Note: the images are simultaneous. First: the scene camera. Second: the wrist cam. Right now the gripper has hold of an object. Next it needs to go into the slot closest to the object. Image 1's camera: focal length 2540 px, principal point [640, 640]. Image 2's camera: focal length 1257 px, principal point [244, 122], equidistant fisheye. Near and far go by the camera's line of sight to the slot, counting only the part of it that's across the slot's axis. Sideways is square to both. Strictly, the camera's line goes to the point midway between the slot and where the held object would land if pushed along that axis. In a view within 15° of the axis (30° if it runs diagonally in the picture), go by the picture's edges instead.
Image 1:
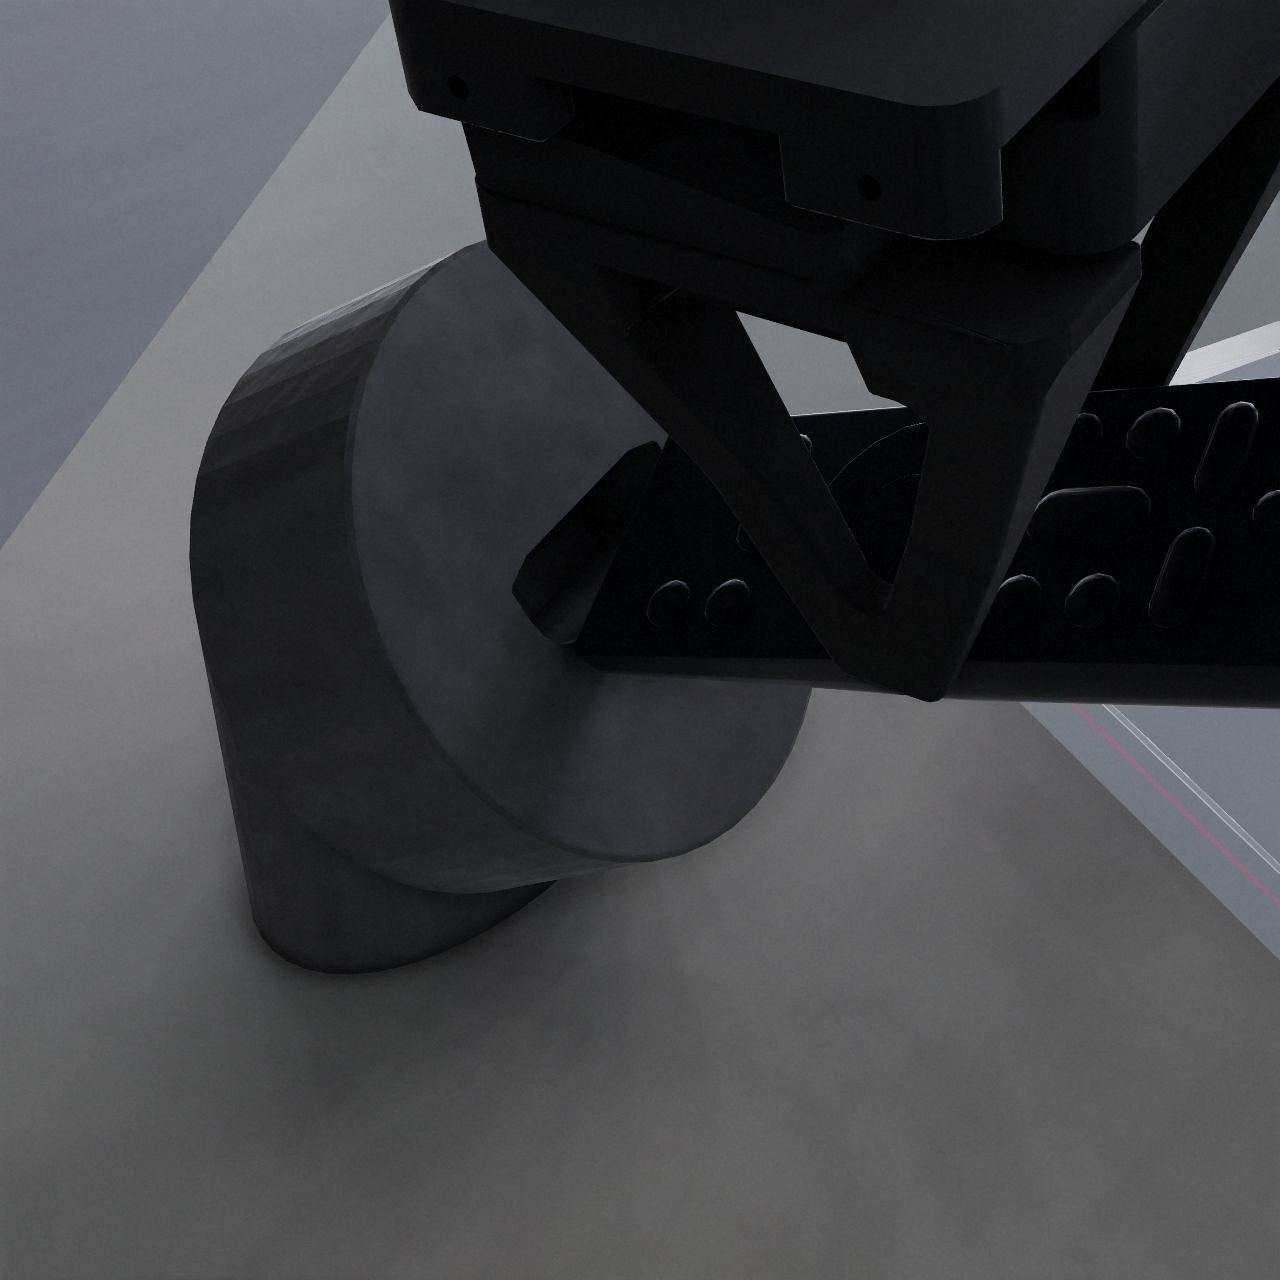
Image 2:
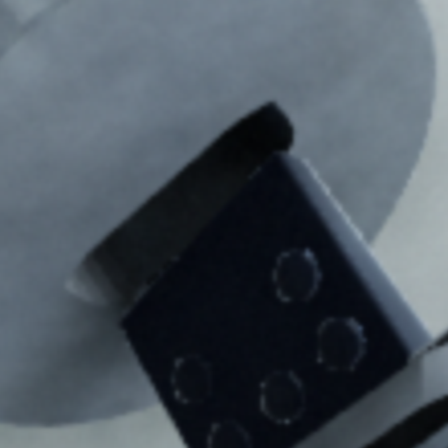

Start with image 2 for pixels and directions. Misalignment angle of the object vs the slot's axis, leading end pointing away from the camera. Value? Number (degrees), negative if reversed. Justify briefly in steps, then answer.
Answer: Leading end at [211, 239]
20 mm back along its center line: [280, 352]
If it were straight, that would be at [285, 335]
The difference has a component of 13.1 px farther from the camera
At about 3.72 px/mm, that's 13.1 / 3.72 = 3.5 mm
Its tail end leans asin(3.5 / 20) = 10° that way, so its leading end points closer to the camera
So: -10
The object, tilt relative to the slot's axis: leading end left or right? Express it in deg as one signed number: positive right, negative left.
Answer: 6
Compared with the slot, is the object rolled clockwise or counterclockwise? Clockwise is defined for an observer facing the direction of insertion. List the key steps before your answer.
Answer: Across its leading end, its midline runs from [135, 320] to [294, 149]
Matched to the slot, that would run from [105, 314] to [320, 161]
So it's rolled about 23° counterclockwise
So: Counterclockwise
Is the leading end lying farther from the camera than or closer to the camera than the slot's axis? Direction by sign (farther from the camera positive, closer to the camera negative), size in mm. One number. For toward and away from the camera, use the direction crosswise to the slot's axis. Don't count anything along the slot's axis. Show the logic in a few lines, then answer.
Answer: Image 2: leading end at [211, 239], slot at [184, 209]
Image 1: leading end at [640, 552], slot at [604, 542]
Let g be the gap along the axis, d the offset away from image 2's camera, and s the offset to the right in image 2
s ≈ 0.3 mm
In image 2 it looks 5.8 mm out along the axis: 0.79 g + 0.61 d = 5.8
In image 1 it looks 2.9 mm across the axis (down is positive): 0.96 d - 0.26 s = 2.9
Solving: g = 4.9 mm, d = 3.1 mm
So: 3.1
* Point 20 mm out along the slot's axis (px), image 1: [704, 510]
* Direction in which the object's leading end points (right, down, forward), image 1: [-0.70, -0.01, 0.71]
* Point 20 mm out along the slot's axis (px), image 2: [257, 302]
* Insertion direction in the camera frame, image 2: [-0.51, -0.58, 0.63]
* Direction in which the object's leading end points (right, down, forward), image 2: [-0.48, -0.73, 0.49]
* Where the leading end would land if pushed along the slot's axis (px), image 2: [194, 218]
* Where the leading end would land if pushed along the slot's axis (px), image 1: [616, 559]
